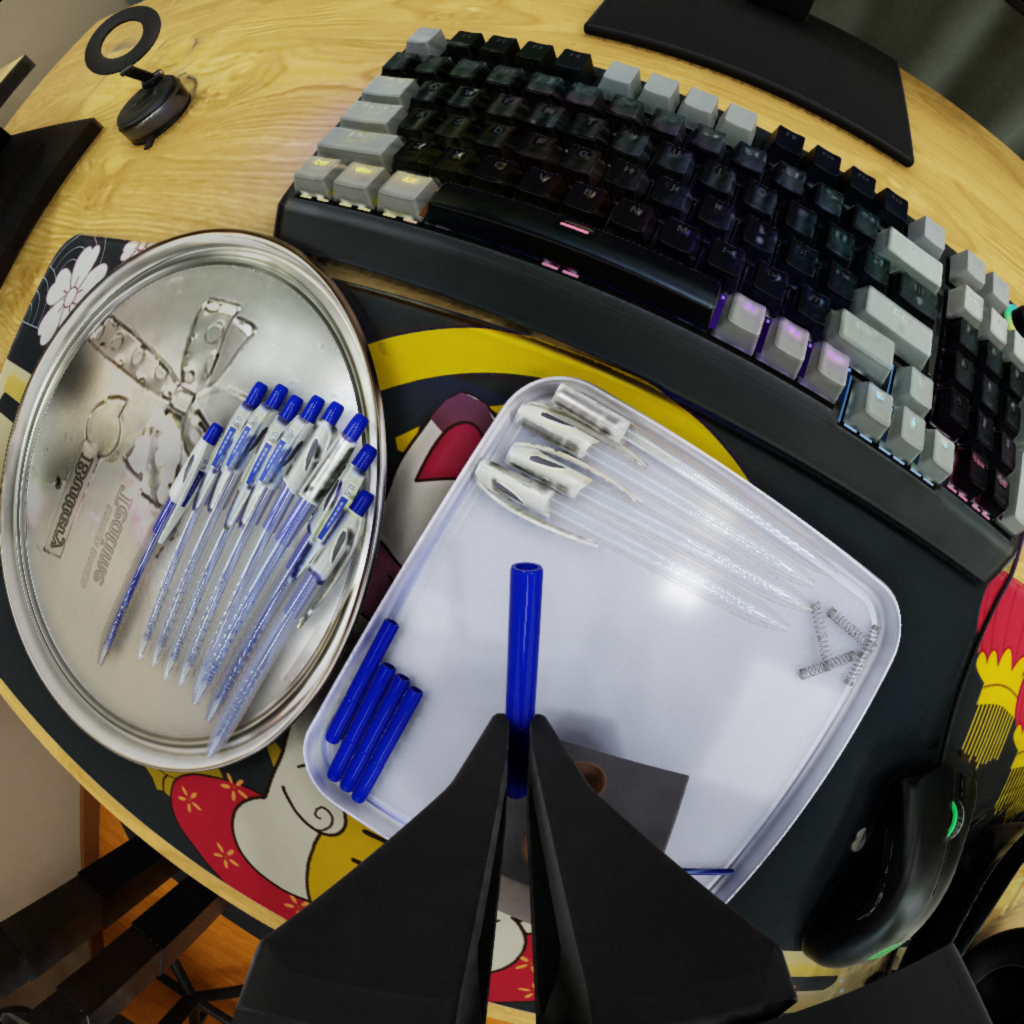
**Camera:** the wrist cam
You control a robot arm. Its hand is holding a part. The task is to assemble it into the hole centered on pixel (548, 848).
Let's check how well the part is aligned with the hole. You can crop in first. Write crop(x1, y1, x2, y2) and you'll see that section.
crop(400, 610, 670, 880)
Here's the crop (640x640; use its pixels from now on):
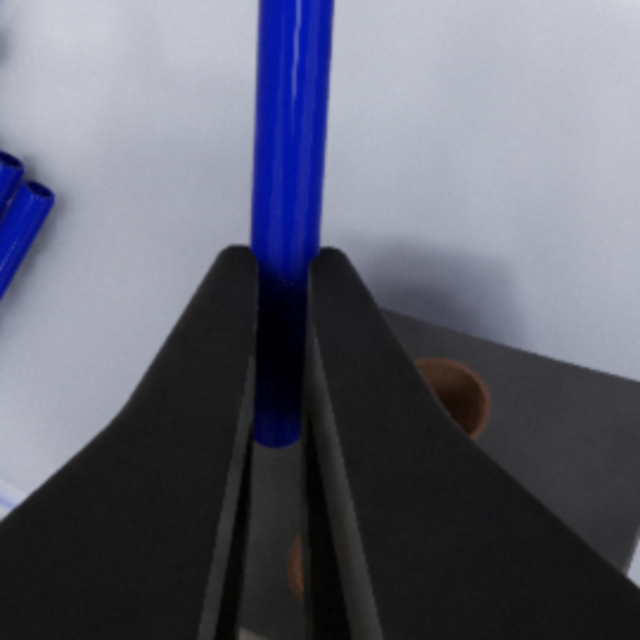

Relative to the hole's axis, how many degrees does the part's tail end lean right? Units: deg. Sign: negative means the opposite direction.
+8

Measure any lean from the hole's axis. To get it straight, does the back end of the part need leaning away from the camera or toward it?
Toward the camera

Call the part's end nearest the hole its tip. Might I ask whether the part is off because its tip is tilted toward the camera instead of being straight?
Yes

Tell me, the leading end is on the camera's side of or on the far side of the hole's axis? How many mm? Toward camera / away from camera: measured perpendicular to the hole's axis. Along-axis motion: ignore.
8 mm to the far side

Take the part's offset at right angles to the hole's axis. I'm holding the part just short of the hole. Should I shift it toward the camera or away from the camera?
I should shift it toward the camera.

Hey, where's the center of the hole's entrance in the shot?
[351, 565]

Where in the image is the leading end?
[275, 434]

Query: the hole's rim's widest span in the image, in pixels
115

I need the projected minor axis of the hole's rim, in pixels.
97

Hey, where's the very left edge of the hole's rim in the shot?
[294, 572]

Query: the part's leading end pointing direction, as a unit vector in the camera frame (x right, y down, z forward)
[-0.03, 0.98, 0.19]

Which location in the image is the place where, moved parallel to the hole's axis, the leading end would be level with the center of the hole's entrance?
[289, 512]

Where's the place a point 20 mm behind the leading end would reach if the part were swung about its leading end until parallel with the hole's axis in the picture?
[256, 325]

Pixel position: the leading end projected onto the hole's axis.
[345, 492]

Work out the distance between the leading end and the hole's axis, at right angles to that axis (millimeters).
10
